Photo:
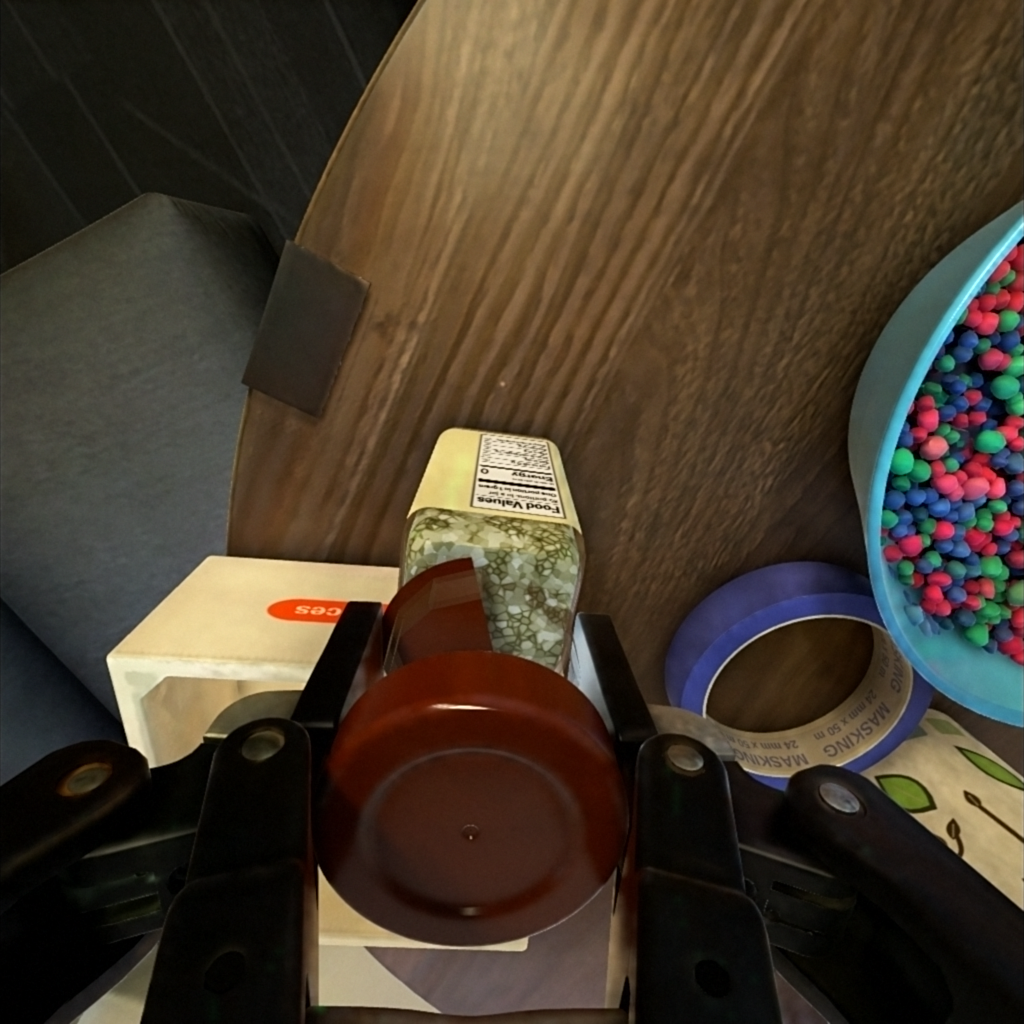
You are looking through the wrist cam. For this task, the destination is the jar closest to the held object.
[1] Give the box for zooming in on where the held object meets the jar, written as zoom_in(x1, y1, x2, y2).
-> zoom_in(210, 520, 690, 1000)
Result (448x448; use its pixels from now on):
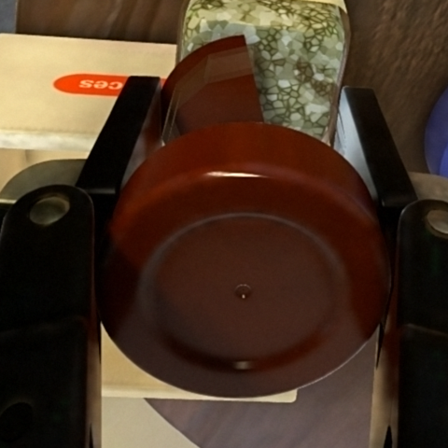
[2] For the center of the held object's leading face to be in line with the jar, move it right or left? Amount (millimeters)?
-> 0.4 mm right
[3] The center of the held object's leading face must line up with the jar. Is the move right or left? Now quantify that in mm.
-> 0.4 mm right
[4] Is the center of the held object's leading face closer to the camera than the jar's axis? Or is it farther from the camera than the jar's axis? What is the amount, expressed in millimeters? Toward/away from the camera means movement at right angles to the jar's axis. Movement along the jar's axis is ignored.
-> 0.3 mm closer
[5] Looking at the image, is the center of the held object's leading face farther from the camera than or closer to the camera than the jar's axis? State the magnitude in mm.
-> 0.3 mm closer
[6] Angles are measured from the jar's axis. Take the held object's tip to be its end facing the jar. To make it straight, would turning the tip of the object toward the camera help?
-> Yes
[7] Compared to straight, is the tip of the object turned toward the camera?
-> No
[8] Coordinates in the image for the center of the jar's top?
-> [253, 147]
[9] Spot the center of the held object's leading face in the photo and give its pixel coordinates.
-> [245, 235]
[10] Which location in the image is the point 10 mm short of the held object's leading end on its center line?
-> [243, 284]
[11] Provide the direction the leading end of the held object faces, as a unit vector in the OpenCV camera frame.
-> [-0.04, -0.31, 0.95]
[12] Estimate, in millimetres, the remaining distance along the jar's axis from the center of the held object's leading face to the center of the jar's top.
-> 22.4 mm
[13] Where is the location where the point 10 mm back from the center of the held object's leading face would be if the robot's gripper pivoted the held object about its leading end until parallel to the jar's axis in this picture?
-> [242, 289]
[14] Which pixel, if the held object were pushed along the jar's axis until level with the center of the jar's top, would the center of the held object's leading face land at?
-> [250, 146]
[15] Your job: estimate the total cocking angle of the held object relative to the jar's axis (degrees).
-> 6
